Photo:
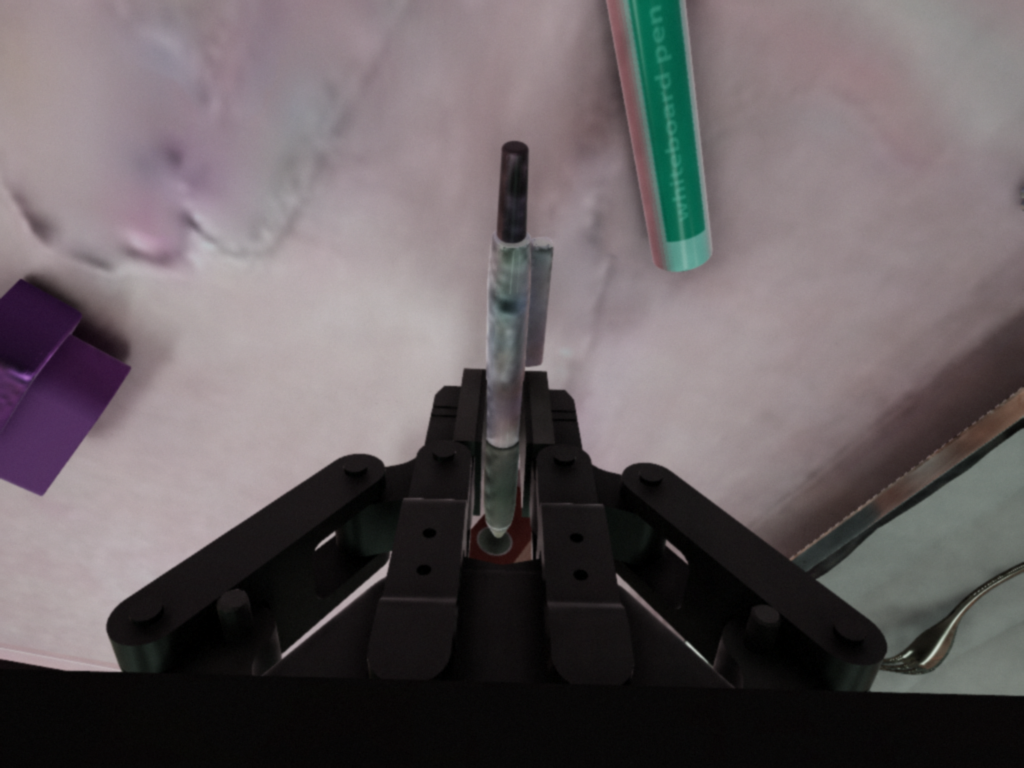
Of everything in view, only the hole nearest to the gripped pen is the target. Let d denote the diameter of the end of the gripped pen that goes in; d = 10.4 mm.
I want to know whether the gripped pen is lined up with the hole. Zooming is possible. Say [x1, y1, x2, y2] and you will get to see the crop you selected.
[420, 450, 570, 600]
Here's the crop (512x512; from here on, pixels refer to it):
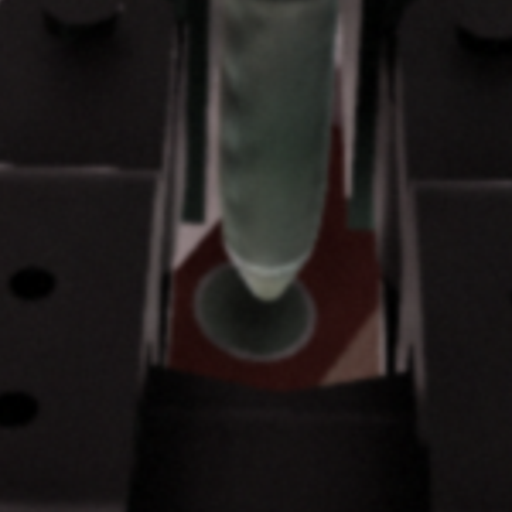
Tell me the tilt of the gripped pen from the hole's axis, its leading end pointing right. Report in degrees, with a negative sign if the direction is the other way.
8
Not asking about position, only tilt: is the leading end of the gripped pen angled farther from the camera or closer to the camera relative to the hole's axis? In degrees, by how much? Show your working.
Leading end at (267, 288)
30 mm back along its center line: (274, 111)
If it were straight, that would be at (326, 86)
The difference has a component of 35.0 px closer to the camera
At about 7.91 px/mm, that's 35.0 / 7.91 = 4.4 mm
Its tail end leans asin(4.4 / 30) = 8° that way, so its leading end points farther from the camera
Answer: Farther, 8 degrees
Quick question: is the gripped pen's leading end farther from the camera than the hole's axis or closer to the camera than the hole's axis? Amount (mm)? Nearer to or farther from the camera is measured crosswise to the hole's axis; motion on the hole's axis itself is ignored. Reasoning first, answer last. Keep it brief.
Leading end at (267, 288), hole at (254, 309)
Gap along the axis ≈ 4.3 mm
Pushed straight in, it lands at (259, 314)
Its miss has a component of 3.6 px closer to the camera
Scale that way ≈ 7.85 px/mm
Offset = 3.6 / 7.85 = 0.5 mm
Answer: Closer, 0.5 mm
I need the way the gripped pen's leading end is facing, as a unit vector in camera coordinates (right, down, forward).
[-0.04, 0.69, 0.72]
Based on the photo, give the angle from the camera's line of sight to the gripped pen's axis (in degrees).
32 degrees
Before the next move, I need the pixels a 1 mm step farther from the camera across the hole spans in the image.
7.8
